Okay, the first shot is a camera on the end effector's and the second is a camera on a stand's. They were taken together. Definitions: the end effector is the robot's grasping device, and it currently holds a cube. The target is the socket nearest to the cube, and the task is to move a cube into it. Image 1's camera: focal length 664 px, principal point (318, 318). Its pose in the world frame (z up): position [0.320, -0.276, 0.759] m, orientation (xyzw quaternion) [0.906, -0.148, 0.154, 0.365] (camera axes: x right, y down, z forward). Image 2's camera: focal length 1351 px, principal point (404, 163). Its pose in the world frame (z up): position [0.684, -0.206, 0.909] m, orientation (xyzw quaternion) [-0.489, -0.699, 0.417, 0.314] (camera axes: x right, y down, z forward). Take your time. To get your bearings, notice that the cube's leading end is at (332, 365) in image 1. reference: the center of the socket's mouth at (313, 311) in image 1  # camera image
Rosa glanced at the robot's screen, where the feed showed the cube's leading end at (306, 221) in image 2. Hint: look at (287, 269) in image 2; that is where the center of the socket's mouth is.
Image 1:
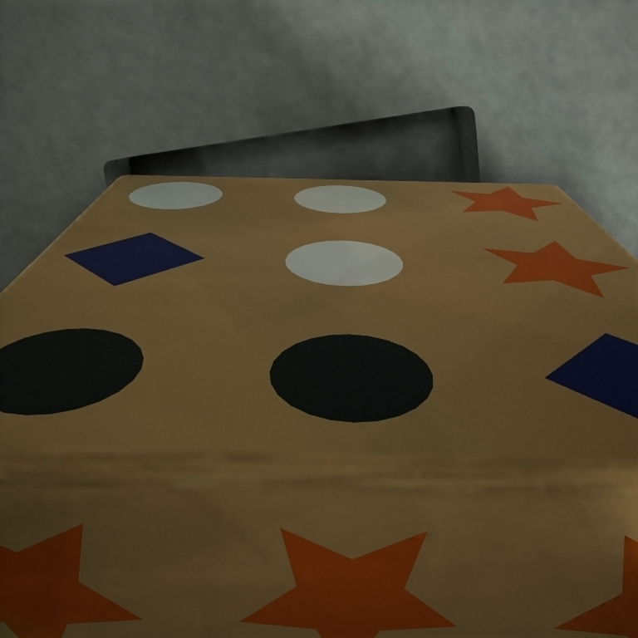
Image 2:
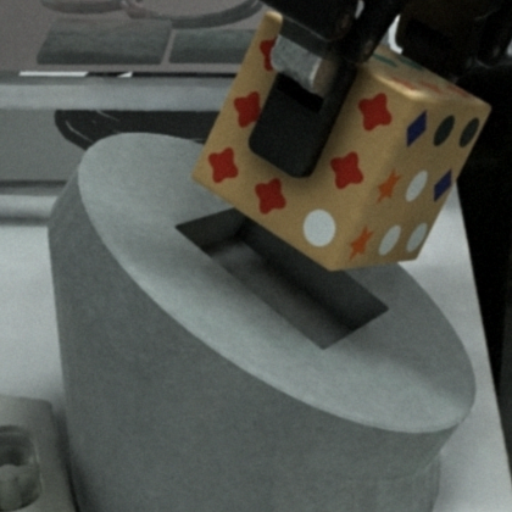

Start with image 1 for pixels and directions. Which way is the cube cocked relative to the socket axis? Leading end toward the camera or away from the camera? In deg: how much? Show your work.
If it were straight, the cube would be seen about 22° from end-on
It's seen about 32° from end-on
Its tail end leans 32 - 22 = 10° away from the camera, so its leading end points toward the camera
Final answer: 10° toward
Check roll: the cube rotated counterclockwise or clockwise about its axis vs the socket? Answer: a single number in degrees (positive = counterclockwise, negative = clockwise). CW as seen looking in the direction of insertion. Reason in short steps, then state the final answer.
Across its leading end, its midline runs from (140, 361) to (523, 370)
Matched to the socket, that would run from (146, 388) to (526, 342)
So it's rolled about 10° clockwise
Final answer: -10
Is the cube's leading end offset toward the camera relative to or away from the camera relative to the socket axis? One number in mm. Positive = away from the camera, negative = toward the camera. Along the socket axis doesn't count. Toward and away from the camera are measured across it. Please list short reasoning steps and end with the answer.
Image 1: leading end at (332, 365), socket at (313, 311)
Image 2: leading end at (306, 221), socket at (287, 269)
Let g be the gap along the axis, d the offset away from image 1's camera, and s the offset to the right in image 1
s ≈ 2.7 mm
In image 1 it looks 8.2 mm out along the axis: 0.3 g + 0.95 d - 0.04 s = 8.2
In image 2 it looks 16.0 mm out along the axis: 0.92 g + 0.13 d - 0.36 s = 16.0
Solving: g = 18.0 mm, d = 3.1 mm
Final answer: +3.1
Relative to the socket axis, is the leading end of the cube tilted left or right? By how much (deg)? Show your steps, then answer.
Leading end at (332, 365)
30 mm back along its center line: (334, 508)
If it were straight, that would be at (338, 472)
The difference has a component of 5.3 px left
At about 9.2 px/mm, that's 5.3 / 9.2 = 0.6 mm
Its tail end leans asin(0.6 / 30) = 1° that way, so its leading end points right
Final answer: 1° right
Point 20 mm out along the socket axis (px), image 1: (313, 352)
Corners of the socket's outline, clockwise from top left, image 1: (100, 161), (474, 103), (498, 441), (179, 484)
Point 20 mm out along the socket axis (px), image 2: (319, 221)
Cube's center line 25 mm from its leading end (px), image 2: (338, 152)
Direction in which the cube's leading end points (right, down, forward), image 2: [-0.43, 0.88, 0.21]
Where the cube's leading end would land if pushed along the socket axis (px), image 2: (276, 264)
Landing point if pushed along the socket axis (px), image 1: (329, 327)
